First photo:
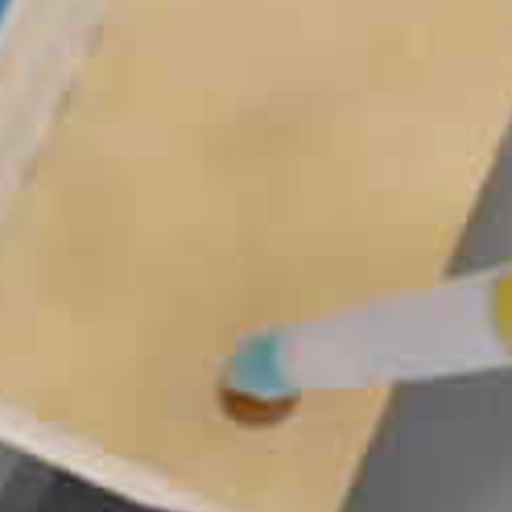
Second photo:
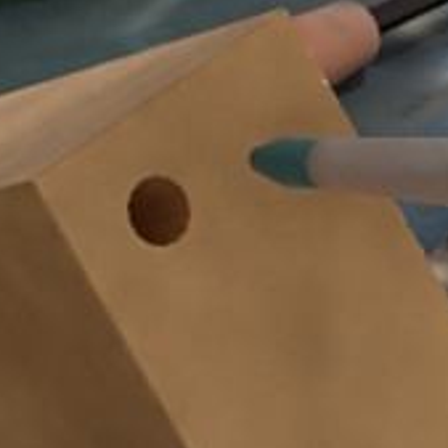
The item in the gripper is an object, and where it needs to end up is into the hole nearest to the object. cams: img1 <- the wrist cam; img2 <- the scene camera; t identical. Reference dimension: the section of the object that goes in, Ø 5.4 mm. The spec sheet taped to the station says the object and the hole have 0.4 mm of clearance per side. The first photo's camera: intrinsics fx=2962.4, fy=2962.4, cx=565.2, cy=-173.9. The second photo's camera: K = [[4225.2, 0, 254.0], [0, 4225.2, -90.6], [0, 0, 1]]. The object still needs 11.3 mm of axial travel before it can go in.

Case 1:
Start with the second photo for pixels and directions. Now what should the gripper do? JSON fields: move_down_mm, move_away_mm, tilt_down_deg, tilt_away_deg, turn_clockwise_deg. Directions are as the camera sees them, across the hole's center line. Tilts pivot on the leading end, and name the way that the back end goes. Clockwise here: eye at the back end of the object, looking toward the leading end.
{"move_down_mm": 2.3, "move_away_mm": -4.2, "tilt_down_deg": -9, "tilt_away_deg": 2, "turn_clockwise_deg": 0}
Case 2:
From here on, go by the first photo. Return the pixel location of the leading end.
[234, 370]
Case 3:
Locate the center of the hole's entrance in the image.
[259, 384]
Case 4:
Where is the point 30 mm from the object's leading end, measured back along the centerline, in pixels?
[423, 331]
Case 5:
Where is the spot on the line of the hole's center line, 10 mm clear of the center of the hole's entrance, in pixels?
[296, 386]
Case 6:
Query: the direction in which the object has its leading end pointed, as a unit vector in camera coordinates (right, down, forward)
[-0.46, 0.23, 0.86]
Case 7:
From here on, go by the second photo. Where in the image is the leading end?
[257, 159]
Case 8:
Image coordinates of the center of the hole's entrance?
[159, 211]
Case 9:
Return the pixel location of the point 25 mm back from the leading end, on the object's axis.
[411, 169]
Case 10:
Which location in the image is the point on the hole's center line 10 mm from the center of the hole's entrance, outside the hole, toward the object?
[215, 197]
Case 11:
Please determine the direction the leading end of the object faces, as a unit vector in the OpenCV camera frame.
[-0.49, 0.02, 0.87]
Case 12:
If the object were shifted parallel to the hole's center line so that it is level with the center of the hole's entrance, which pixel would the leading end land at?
[193, 175]
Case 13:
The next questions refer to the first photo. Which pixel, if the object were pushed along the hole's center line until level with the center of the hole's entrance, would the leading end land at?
[196, 368]
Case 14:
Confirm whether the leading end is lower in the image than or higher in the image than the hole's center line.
Higher
